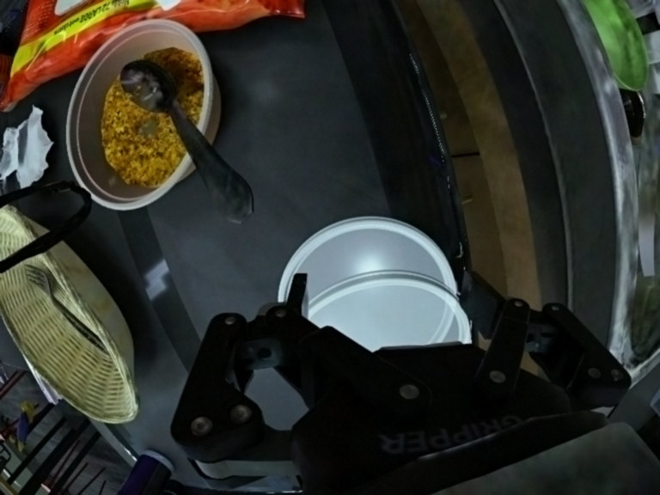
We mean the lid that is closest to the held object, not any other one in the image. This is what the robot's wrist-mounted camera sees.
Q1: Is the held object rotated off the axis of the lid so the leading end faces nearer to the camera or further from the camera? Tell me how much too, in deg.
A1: nearer, 9.6°
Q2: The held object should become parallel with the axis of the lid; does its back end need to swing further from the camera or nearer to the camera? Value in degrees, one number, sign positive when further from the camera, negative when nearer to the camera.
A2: -9.6
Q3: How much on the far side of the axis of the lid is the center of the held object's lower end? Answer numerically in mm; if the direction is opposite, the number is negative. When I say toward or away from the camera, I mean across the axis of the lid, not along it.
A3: 24
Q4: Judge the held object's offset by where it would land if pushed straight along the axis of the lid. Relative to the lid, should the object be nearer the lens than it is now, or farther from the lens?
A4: Nearer
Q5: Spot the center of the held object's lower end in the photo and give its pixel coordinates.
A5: (379,352)
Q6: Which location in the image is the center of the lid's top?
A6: (369,312)
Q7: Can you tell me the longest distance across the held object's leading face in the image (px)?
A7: 185 px
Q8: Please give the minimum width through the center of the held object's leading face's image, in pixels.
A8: 132 px
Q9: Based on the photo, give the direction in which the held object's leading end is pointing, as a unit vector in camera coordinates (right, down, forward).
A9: [-0.02, -0.40, 0.92]
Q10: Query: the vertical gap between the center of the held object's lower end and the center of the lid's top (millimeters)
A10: 11 mm
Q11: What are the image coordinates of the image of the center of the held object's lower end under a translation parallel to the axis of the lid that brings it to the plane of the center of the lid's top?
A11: (377,342)
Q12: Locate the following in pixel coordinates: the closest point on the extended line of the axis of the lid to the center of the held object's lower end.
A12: (371,320)
